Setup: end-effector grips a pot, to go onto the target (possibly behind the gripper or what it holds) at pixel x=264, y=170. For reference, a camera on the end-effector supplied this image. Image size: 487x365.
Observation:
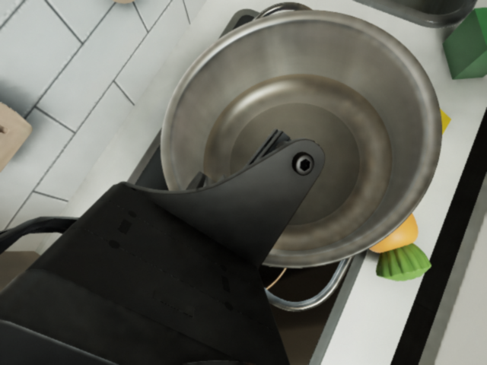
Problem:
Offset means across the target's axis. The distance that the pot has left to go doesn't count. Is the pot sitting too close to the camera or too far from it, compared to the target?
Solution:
Too close
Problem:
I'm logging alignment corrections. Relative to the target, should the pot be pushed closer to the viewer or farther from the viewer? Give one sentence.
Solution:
It should be pushed farther from the viewer.
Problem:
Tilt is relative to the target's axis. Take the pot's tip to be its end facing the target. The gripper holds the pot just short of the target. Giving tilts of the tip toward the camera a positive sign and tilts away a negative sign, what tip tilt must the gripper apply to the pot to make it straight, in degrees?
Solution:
+3°
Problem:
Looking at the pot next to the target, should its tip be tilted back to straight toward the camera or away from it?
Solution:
Its tip should be tilted back toward the camera.
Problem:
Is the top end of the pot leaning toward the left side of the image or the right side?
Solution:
Left side
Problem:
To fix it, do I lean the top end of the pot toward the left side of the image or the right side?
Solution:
Right side
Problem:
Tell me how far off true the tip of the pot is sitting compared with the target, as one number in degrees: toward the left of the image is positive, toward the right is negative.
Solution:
-10°
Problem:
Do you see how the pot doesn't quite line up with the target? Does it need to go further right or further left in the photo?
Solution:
It needs to go further left.
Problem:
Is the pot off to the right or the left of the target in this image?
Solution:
The right
